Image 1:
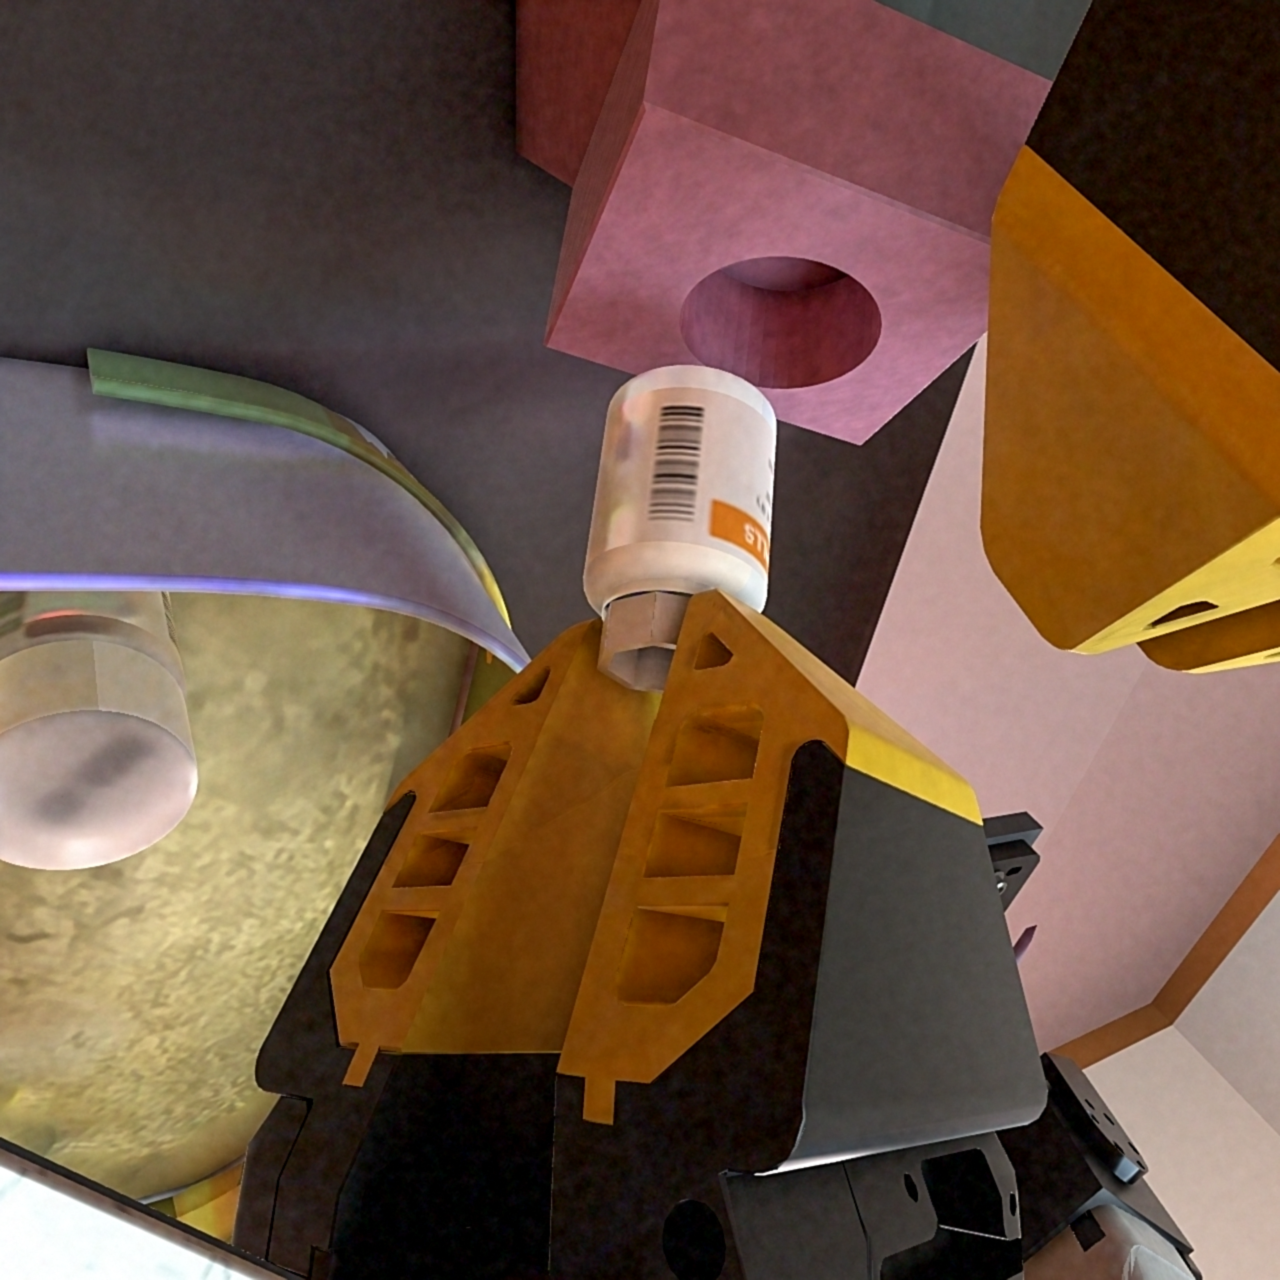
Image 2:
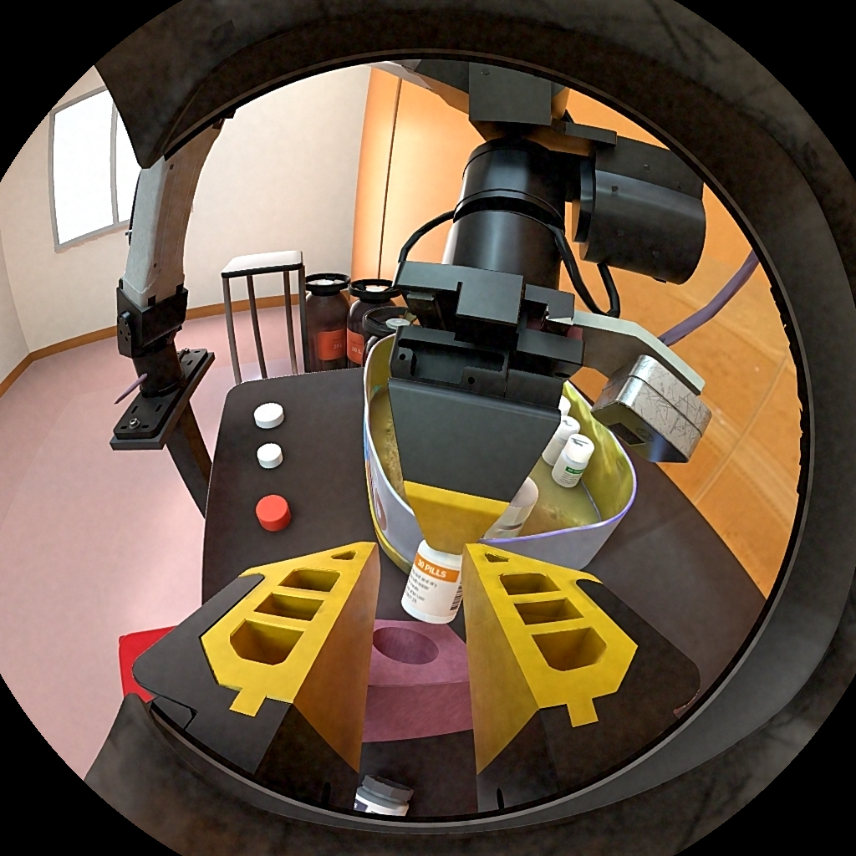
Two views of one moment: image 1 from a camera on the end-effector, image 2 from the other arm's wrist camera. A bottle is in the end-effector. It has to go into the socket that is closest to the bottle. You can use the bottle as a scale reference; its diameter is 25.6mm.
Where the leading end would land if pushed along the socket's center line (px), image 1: (702, 334)
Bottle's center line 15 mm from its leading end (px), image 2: (437, 582)
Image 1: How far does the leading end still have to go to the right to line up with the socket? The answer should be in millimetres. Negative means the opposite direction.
11.7
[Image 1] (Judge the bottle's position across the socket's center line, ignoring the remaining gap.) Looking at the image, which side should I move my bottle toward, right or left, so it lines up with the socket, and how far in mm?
Right, 11.7 mm
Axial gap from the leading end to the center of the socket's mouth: 15.4 mm
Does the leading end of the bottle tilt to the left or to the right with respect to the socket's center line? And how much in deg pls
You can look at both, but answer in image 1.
1° left
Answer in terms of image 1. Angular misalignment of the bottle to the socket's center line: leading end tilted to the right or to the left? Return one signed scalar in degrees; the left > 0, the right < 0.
1
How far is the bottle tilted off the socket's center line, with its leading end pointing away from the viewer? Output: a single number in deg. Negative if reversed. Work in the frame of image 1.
4
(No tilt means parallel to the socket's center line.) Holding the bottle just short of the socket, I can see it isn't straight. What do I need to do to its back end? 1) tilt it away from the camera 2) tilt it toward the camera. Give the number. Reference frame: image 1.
1
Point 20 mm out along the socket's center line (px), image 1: (768, 440)
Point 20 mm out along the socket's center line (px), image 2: (416, 607)
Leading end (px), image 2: (427, 610)
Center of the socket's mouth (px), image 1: (778, 328)
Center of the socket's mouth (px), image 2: (405, 644)
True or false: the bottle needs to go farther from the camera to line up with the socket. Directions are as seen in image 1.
False
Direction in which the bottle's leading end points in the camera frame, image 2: [-0.29, 0.96, -0.03]
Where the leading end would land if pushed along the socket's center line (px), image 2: (419, 636)
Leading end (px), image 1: (692, 417)
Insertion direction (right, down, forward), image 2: [-0.26, 0.96, -0.09]
